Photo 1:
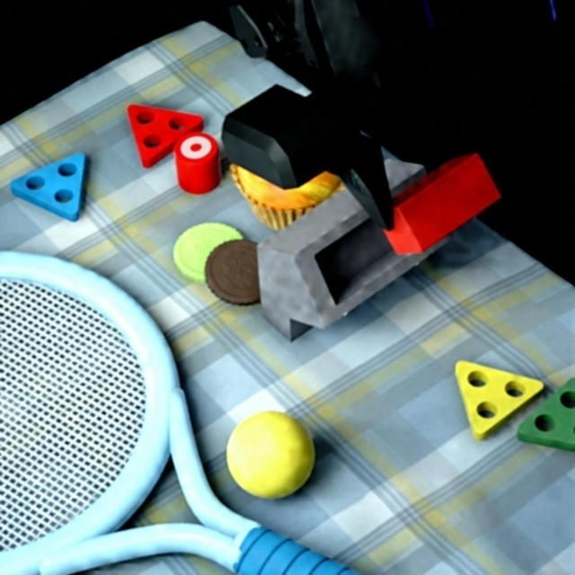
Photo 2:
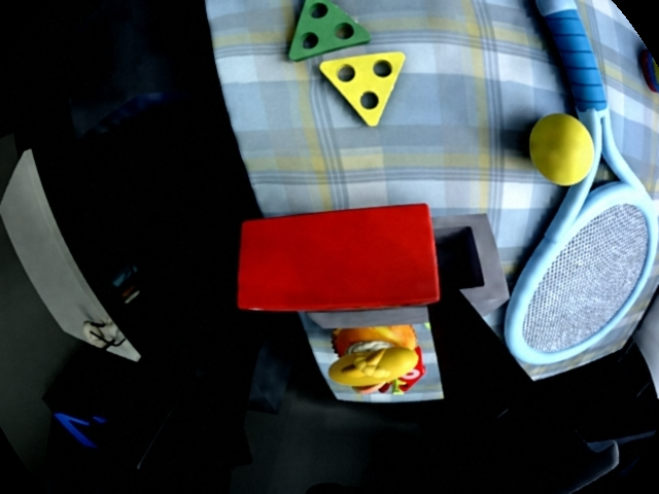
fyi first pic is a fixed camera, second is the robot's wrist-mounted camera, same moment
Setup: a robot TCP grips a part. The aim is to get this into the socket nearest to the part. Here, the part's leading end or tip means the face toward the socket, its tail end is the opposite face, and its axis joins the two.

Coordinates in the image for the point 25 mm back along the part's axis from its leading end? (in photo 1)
[446, 202]

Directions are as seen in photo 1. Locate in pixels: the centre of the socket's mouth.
[368, 251]

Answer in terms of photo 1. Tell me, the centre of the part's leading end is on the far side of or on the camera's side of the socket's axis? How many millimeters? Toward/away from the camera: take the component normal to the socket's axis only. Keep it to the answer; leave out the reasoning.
far side, 14.2 mm

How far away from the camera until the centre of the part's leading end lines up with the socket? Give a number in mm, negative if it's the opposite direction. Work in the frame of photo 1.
-14.2

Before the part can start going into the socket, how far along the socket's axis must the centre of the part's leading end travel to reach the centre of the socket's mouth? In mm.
23.8 mm

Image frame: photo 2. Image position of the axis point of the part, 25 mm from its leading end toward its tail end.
[332, 260]

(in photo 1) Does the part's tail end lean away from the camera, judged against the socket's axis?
no

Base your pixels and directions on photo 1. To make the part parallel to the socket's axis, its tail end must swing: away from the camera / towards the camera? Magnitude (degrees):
away, 10.2°

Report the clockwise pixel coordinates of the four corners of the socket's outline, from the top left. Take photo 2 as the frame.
[351, 235], [471, 225], [485, 286], [351, 297]

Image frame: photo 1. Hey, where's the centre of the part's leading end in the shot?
[425, 206]

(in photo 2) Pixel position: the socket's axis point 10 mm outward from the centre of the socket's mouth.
[418, 250]

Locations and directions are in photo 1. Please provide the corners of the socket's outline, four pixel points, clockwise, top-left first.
[313, 255], [399, 196], [420, 247], [335, 306]

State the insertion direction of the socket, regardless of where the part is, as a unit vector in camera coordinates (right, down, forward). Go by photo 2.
[0.23, 0.47, 0.85]

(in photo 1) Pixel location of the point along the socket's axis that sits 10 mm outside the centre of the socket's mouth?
[378, 253]

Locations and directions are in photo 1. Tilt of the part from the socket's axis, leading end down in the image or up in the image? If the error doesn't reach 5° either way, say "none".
down

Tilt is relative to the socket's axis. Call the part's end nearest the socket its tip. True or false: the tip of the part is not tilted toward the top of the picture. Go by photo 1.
True

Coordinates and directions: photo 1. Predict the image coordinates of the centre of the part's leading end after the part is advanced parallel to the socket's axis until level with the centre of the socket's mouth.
[400, 201]

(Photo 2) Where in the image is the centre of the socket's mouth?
[416, 260]

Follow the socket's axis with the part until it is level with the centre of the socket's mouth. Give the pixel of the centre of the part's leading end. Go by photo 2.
[353, 292]

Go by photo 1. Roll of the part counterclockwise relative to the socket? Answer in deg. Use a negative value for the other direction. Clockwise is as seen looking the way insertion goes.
+0.2

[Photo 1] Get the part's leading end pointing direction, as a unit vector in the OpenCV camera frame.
[-0.40, 0.03, 0.92]

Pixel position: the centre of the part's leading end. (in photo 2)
[344, 273]
